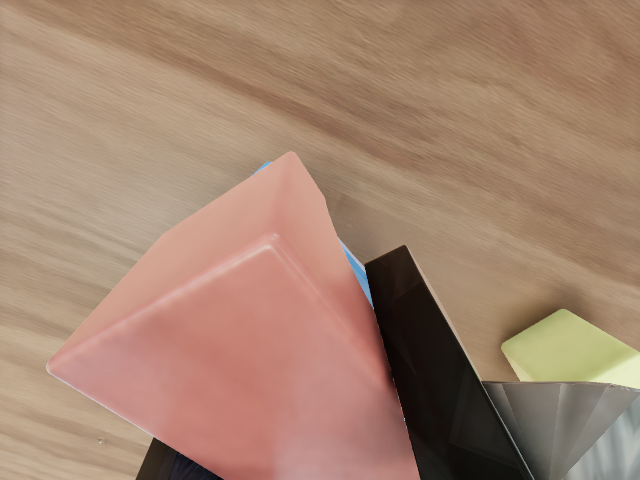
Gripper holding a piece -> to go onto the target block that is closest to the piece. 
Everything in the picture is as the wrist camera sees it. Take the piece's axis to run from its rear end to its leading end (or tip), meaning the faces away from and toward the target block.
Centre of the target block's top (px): [304, 286]
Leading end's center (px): [315, 305]
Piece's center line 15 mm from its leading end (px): [316, 364]
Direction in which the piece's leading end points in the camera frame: [-0.02, -0.49, 0.87]
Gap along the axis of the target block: 0.0151 m
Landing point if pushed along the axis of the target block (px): [314, 279]
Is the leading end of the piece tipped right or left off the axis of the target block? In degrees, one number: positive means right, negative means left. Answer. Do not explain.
0
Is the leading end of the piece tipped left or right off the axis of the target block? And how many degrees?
0°
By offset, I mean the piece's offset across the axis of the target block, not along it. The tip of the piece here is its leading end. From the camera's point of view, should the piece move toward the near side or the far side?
Toward the far side.
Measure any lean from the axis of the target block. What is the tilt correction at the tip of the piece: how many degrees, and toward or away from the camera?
15° away from the camera
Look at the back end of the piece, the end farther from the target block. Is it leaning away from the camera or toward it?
Away
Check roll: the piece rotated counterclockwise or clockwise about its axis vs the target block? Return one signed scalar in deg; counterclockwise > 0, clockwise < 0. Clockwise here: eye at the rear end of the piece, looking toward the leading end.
-8
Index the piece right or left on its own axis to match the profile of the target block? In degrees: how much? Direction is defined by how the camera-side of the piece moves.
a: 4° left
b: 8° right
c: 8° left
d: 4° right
c
